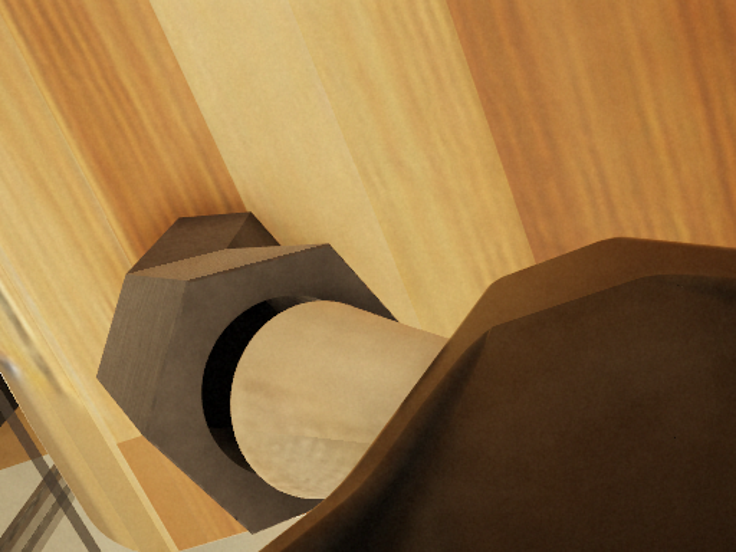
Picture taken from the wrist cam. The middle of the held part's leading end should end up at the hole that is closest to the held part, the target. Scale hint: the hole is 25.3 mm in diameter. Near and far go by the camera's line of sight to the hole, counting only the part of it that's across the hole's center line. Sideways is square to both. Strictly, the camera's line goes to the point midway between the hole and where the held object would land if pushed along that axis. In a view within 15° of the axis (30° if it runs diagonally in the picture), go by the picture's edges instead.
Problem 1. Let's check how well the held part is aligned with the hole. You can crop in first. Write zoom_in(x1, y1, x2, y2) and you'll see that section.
zoom_in(70, 200, 390, 520)
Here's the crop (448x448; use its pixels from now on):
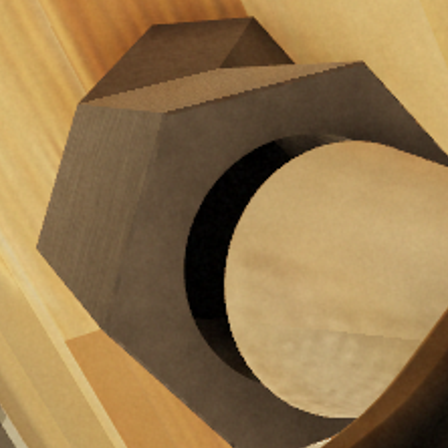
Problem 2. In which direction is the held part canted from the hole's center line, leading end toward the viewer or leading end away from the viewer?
toward
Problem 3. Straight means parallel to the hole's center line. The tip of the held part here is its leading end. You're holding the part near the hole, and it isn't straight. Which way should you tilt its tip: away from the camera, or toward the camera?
away
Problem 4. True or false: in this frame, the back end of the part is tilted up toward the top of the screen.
True
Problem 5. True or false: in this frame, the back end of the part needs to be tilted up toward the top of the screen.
False
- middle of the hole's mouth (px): [312, 261]
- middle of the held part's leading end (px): [351, 277]
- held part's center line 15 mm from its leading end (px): [437, 291]
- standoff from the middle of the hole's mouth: 9.8 mm
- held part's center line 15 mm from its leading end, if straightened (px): [422, 307]
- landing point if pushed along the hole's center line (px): [315, 261]
